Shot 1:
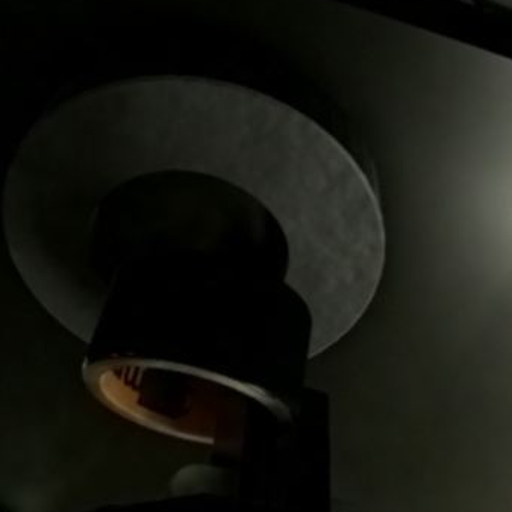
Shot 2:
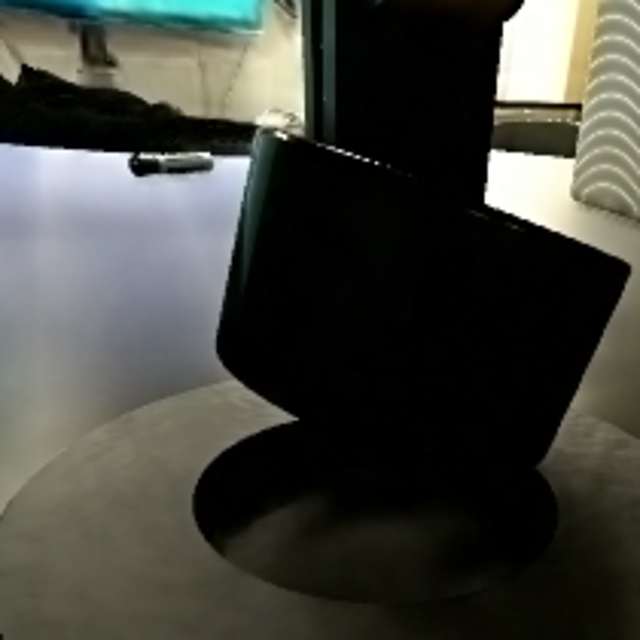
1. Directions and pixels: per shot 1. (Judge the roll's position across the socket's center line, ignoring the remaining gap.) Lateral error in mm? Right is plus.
7.9 mm
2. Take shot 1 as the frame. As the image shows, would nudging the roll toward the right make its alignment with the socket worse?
Yes
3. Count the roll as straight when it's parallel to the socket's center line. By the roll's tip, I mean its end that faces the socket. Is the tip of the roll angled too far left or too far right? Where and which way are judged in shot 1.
Too far right
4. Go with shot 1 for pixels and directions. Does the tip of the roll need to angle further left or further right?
Further left
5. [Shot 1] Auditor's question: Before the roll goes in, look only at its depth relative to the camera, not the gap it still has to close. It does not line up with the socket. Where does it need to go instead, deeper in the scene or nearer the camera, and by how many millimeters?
Nearer the camera, 5.9 mm
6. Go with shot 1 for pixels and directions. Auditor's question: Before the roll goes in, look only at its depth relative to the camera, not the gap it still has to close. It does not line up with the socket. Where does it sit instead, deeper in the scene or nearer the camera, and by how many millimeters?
Deeper in the scene, 5.9 mm
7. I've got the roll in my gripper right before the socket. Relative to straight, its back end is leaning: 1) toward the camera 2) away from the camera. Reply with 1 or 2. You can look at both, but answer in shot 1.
2
